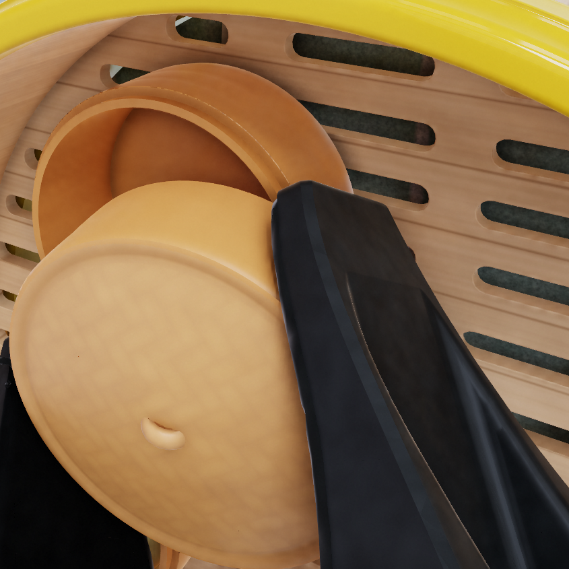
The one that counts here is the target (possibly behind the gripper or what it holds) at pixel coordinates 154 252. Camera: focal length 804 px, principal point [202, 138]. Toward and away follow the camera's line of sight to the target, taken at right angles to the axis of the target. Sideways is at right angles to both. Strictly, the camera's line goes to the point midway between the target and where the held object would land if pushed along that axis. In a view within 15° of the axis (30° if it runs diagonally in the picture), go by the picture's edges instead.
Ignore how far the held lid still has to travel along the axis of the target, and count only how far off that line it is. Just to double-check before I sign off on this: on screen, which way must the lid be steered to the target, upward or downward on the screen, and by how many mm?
Upward, 20 mm

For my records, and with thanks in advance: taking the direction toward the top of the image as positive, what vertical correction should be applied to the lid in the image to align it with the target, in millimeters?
+20 mm

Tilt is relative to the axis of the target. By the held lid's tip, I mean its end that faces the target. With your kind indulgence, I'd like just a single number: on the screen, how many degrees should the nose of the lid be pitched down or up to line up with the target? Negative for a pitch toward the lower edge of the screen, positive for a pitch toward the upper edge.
-7.3°

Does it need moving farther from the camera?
Yes.

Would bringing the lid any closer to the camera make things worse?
Yes

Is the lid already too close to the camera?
Yes
